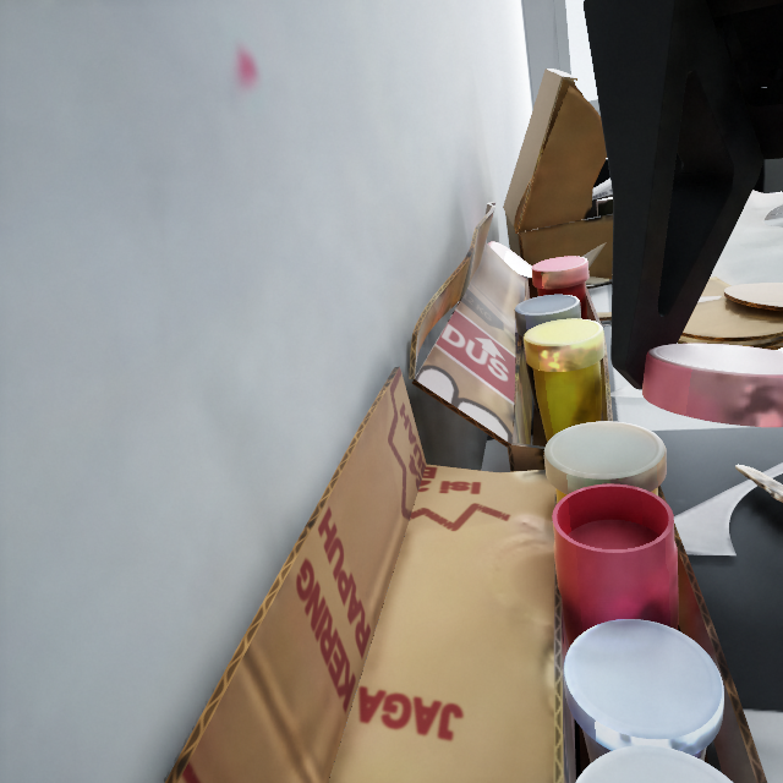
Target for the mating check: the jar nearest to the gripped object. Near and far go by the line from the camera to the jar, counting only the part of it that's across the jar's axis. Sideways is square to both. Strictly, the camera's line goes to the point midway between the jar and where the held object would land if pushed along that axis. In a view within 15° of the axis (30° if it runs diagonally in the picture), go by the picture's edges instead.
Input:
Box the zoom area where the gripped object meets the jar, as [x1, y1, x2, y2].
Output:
[363, 330, 783, 750]
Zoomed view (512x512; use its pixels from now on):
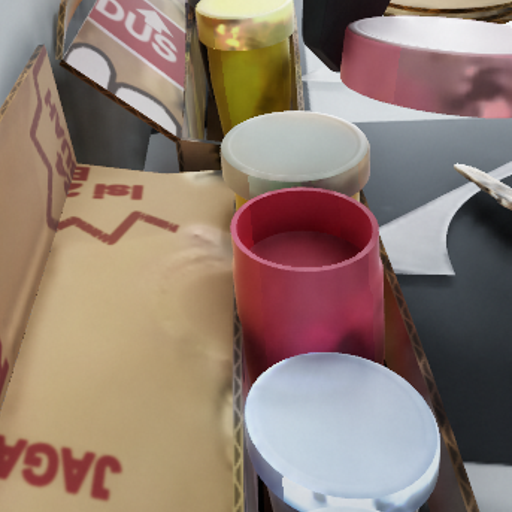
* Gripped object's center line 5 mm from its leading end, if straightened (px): (442, 60)
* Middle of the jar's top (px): (302, 226)
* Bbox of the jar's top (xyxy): [230, 187, 378, 271]
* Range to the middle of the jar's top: 14.8 cm

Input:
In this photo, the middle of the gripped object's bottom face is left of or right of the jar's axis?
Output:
Right

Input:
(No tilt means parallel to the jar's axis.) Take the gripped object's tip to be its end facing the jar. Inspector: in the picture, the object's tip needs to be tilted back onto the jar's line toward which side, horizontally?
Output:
Right

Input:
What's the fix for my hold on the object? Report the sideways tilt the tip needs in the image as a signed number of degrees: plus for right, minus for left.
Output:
8°
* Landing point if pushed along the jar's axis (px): (441, 220)
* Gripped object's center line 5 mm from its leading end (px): (447, 58)
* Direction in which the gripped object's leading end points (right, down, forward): [-0.01, 0.97, 0.26]
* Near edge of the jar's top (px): (298, 271)
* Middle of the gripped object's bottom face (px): (442, 88)

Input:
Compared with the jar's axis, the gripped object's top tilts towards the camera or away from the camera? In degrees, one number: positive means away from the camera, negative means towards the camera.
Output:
+12
